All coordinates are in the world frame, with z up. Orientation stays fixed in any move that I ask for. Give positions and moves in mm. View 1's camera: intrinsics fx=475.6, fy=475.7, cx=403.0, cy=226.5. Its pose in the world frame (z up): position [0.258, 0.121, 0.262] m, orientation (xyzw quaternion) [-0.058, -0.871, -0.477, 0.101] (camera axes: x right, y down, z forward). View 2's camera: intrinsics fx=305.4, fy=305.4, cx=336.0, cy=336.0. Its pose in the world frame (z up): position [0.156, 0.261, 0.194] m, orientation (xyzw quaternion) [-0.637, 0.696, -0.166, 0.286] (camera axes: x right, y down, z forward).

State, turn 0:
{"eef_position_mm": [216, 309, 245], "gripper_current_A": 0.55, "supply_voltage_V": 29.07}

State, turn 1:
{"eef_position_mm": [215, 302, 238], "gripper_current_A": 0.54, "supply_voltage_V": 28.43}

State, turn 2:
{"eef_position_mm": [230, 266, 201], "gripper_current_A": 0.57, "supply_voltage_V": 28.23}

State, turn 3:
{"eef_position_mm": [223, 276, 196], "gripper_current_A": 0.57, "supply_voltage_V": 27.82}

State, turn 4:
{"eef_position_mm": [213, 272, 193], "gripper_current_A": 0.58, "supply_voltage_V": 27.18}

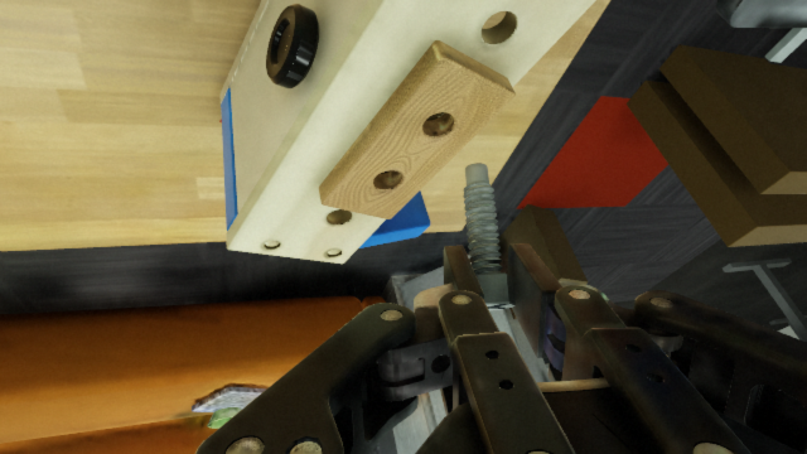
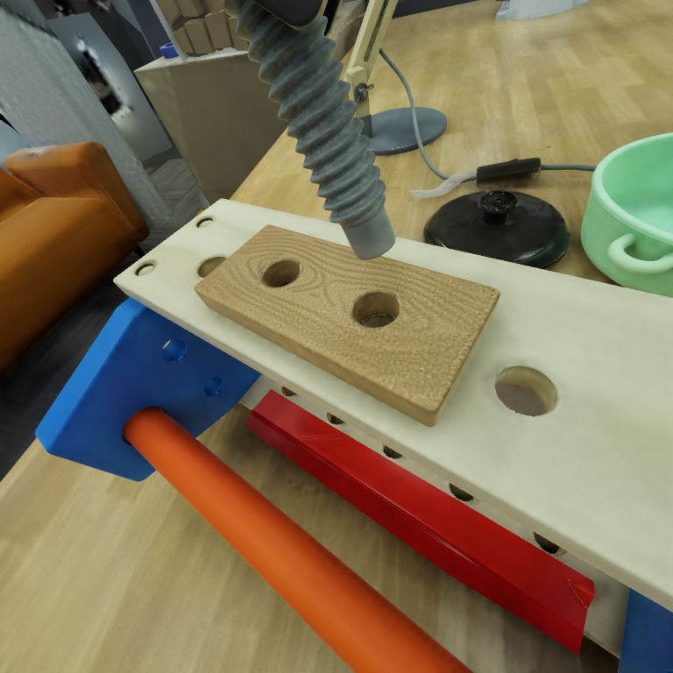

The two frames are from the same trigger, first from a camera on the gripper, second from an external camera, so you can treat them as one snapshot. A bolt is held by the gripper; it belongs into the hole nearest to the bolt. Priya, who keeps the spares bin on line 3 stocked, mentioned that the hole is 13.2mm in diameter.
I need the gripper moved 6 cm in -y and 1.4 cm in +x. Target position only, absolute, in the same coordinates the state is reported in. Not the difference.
[227, 212, 193]
